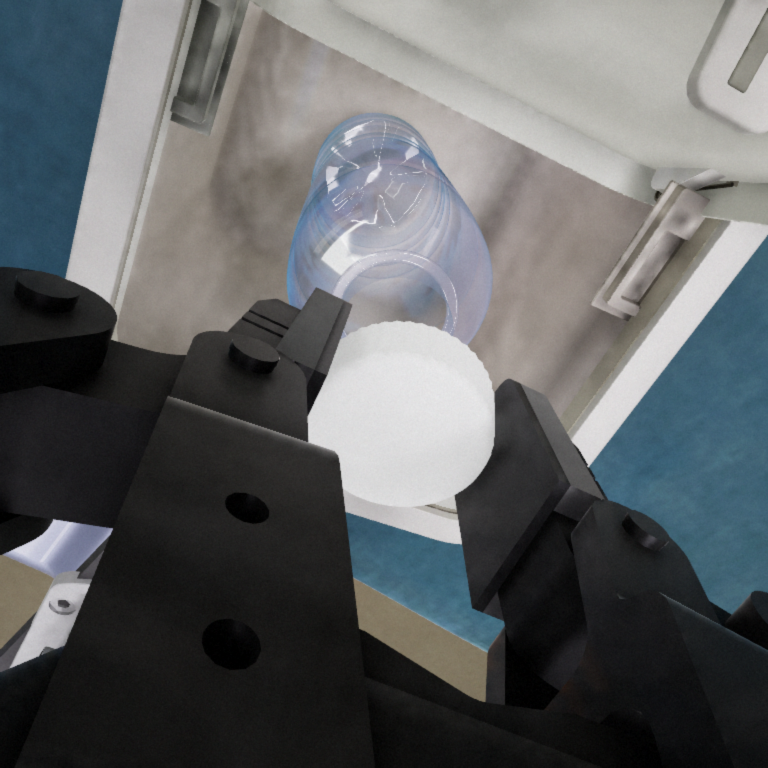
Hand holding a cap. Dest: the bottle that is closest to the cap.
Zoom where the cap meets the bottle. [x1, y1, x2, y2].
[100, 160, 510, 570]
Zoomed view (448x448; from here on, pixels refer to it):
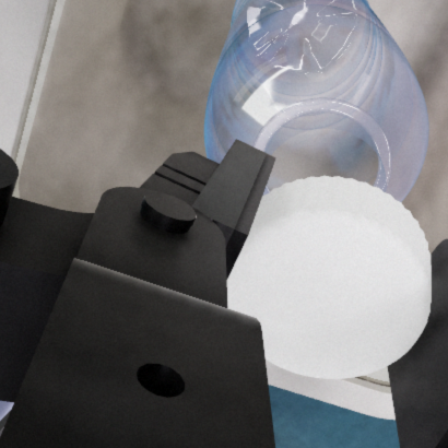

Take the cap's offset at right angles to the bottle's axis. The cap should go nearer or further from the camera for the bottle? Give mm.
Further, 2 mm.

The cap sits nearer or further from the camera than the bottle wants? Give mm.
Nearer, 2 mm.

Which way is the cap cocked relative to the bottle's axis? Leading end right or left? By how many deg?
Right, 9°

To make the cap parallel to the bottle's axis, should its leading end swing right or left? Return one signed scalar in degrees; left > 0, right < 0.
9
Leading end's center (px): (330,263)
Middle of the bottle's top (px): (321,168)
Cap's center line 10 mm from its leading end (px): (324,301)
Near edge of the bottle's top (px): (311,99)
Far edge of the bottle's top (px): (329,231)
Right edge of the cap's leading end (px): (431,259)
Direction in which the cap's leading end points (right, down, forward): [0.12, -0.53, 0.84]
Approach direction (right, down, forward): [-0.04, -0.51, 0.86]
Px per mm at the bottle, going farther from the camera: 4.3
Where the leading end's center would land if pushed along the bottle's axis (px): (317,161)
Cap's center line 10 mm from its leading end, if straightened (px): (335,299)
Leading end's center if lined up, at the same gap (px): (335,272)
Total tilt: 9°
